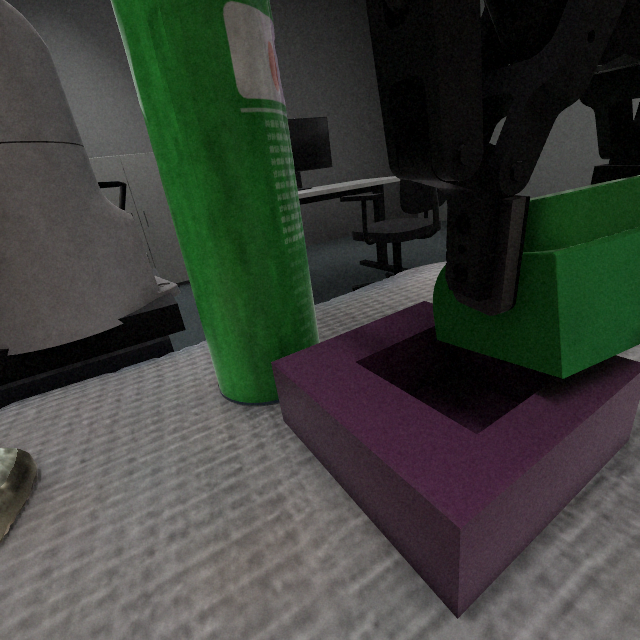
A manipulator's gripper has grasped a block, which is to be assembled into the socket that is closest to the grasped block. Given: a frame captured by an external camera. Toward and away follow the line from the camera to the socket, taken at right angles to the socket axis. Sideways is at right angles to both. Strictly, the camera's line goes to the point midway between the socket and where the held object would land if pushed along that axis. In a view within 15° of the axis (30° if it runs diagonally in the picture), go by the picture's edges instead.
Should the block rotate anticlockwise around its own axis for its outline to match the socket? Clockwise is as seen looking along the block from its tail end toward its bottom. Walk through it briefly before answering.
Across its bottom, its midline runs from (487,322) to (627,349)
Matched to the socket, that would run from (480,325) to (636,344)
So it's rolled about 10° clockwise
Answer: yes

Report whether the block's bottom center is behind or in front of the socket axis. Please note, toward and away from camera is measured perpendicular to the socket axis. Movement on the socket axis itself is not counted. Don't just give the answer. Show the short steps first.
Bottom at (544,333), socket at (460,360)
Gap along the axis ≈ 5.8 mm
Pushed straight in, it lands at (542,346)
Its miss has a component of 22.9 px away from the viewer
Scale that way ≈ 1.17 px/mm
Offset = 22.9 / 1.17 = 19.6 mm
Answer: behind

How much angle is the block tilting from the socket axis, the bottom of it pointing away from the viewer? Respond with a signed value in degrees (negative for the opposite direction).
-6

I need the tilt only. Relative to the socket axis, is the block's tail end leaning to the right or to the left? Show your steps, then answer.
Bottom at (544,333)
50 mm back along its center line: (536,206)
If it were straight, that would be at (560,204)
The difference has a component of 23.0 px to the left
At about 3.29 px/mm, that's 23.0 / 3.29 = 7.0 mm
Its tail end leans asin(7.0 / 50) = 8° that way, so its bottom points to the right
Answer: left
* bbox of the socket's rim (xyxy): [355, 318, 582, 434]
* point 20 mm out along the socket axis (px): (461,315)
